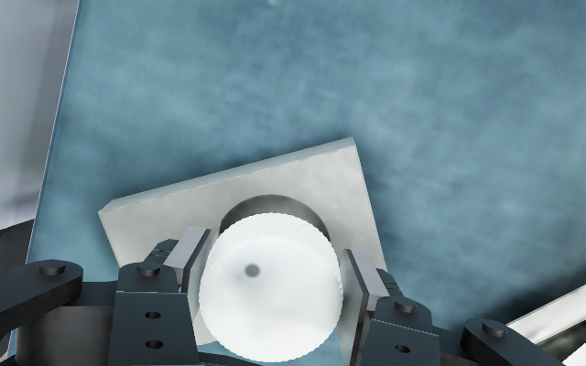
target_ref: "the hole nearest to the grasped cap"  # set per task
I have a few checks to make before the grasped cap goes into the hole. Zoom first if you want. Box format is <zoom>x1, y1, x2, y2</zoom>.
<zoom>160, 96, 430, 366</zoom>
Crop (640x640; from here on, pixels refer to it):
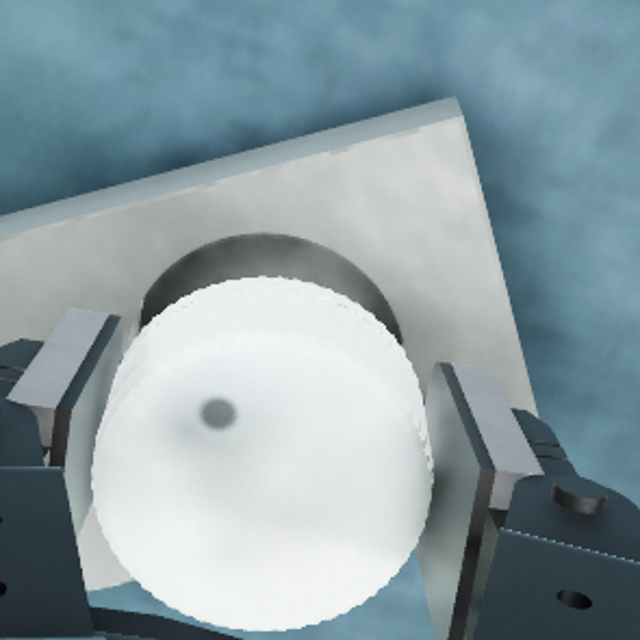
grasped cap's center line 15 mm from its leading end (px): (262, 480)

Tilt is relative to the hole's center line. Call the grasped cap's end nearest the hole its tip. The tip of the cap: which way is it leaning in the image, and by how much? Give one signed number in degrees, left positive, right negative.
3°

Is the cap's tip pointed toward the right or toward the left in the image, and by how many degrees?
Toward the left, 3°
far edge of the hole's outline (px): (245, 487)
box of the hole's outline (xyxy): [128, 233, 405, 489]
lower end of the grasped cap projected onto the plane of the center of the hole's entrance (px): (277, 348)
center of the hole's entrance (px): (265, 365)
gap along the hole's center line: 23.3 mm

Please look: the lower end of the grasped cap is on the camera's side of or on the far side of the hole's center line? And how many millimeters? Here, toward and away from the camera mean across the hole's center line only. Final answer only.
camera's side, 3.0 mm

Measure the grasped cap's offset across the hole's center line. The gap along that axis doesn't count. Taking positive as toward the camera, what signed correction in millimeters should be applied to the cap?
-3.0 mm
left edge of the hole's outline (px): (128, 342)
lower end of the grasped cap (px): (266, 419)

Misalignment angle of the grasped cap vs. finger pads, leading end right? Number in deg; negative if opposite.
-1
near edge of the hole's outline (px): (287, 235)
